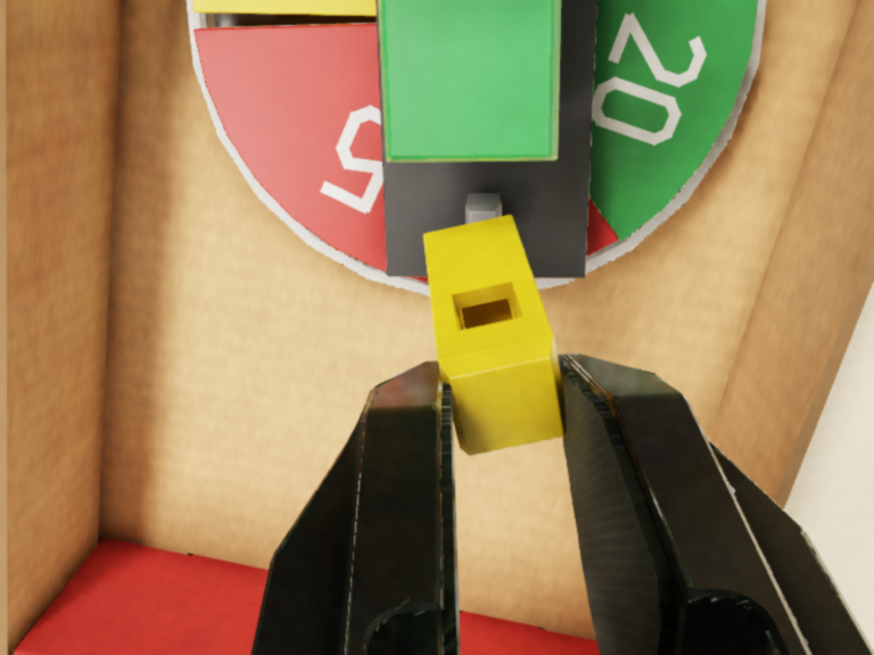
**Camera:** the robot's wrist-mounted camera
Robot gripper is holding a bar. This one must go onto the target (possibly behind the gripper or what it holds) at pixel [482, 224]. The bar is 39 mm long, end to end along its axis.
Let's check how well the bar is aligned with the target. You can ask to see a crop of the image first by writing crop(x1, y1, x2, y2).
crop(380, 170, 580, 370)
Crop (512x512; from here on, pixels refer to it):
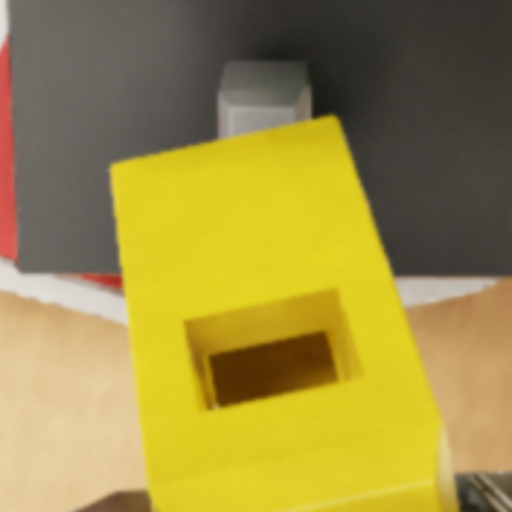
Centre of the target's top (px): (262, 140)
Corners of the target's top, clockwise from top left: (221, 101), (303, 101), (302, 180), (222, 180)
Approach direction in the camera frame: [0.09, -0.35, 0.93]

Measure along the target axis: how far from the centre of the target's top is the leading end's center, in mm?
Unclear when looking along the axis: probably 20 to 36 mm. A side view would help.
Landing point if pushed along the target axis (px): (259, 147)
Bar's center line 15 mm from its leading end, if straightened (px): (231, 315)

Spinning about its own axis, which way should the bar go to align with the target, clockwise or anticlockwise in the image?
It should go clockwise.

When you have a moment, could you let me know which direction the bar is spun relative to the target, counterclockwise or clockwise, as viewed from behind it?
Counterclockwise

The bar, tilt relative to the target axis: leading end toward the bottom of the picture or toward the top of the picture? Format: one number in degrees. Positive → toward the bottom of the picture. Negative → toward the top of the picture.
-10

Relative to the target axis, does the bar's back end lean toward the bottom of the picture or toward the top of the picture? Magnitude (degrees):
Down, 10°

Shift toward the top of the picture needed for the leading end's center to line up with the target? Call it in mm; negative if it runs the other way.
0.4

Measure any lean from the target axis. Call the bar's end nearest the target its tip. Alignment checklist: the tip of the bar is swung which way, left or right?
left

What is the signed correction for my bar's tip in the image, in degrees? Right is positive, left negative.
9°
